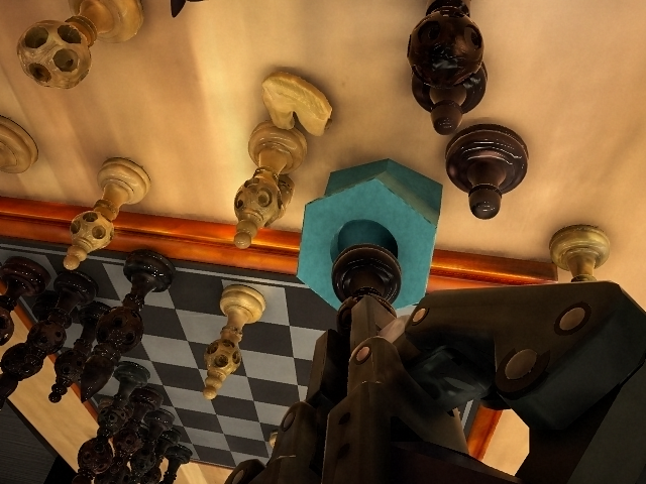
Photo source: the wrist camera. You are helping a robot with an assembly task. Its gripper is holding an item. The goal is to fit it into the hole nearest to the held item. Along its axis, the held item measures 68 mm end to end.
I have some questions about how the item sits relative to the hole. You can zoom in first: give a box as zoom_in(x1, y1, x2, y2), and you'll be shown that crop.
zoom_in(290, 180, 440, 330)
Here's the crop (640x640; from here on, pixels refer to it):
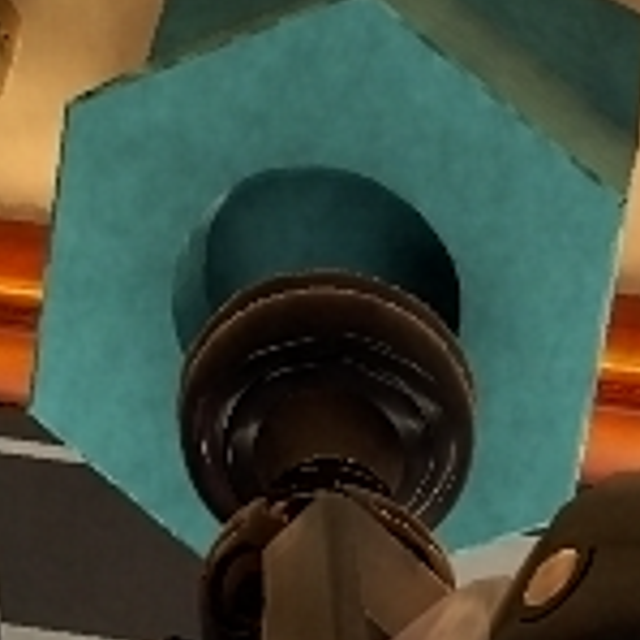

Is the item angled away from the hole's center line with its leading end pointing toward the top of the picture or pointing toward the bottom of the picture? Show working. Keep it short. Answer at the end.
Leading end at [326, 405]
10 mm back along its center line: [326, 448]
If it were straight, that would be at [308, 432]
The difference has a component of 15.3 px toward the bottom of the picture
At about 10.65 px/mm, that's 15.3 / 10.65 = 1.4 mm
Its tail end leans asin(1.4 / 10) = 8° that way, so its leading end points toward the top of the picture
=> Up

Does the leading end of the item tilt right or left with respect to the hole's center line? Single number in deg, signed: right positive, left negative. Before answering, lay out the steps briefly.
Leading end at [326, 405]
10 mm back along its center line: [326, 448]
If it were straight, that would be at [308, 432]
The difference has a component of 17.7 px right
At about 10.85 px/mm, that's 17.7 / 10.85 = 1.6 mm
Its tail end leans asin(1.6 / 10) = 9° that way, so its leading end points left
=> -9

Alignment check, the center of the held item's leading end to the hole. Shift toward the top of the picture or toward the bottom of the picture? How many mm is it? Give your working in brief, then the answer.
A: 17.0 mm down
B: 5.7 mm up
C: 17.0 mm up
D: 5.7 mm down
Leading end at [326, 405], hole at [314, 310]
Gap along the axis ≈ 15.3 mm
Pushed straight in, it lands at [350, 367]
Its miss has a component of 55.3 px toward the bottom of the picture
Scale that way ≈ 9.71 px/mm
Offset = 55.3 / 9.71 = 5.7 mm
=> B
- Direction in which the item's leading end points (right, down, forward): [0.07, -0.34, 0.94]
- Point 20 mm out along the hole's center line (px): [279, 356]
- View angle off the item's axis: 23 degrees
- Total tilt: 13 degrees
